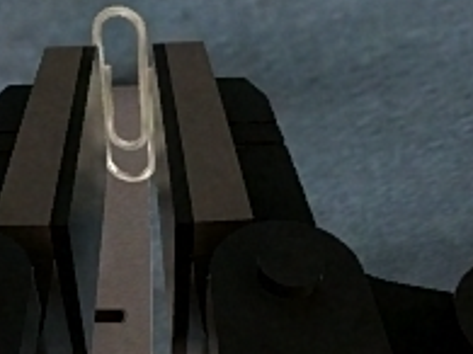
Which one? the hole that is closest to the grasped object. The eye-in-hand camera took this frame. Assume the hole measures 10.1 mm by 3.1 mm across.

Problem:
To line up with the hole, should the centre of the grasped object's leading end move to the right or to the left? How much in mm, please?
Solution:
7.7 mm left
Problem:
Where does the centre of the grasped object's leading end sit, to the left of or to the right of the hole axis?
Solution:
Right
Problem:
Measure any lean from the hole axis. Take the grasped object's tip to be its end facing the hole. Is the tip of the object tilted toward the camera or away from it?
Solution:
toward
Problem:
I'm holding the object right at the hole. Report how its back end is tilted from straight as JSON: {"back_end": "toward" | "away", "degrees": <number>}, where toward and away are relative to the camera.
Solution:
{"back_end": "away", "degrees": 8}
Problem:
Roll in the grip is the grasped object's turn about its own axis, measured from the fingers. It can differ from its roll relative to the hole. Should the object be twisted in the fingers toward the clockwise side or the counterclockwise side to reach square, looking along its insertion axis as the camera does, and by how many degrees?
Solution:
the counterclockwise side, 11 degrees
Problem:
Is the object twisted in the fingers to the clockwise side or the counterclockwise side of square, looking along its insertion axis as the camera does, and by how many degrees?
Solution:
the clockwise side, 11 degrees
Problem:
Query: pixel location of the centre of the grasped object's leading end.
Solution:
(130, 180)
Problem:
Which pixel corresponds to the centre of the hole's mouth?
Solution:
(98, 316)
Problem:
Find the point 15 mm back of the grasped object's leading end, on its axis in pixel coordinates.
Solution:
(126, 96)
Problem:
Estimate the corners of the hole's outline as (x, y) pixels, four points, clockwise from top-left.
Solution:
(74, 309), (123, 309), (123, 322), (73, 322)
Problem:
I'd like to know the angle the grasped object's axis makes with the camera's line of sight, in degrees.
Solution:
52
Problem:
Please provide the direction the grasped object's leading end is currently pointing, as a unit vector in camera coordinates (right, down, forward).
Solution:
[0.07, 0.78, 0.63]
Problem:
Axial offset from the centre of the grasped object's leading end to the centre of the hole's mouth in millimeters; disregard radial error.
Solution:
39.5 mm
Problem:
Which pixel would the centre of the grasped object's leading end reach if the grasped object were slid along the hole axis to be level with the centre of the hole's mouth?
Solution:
(136, 313)
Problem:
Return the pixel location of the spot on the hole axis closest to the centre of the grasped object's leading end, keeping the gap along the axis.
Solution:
(81, 184)
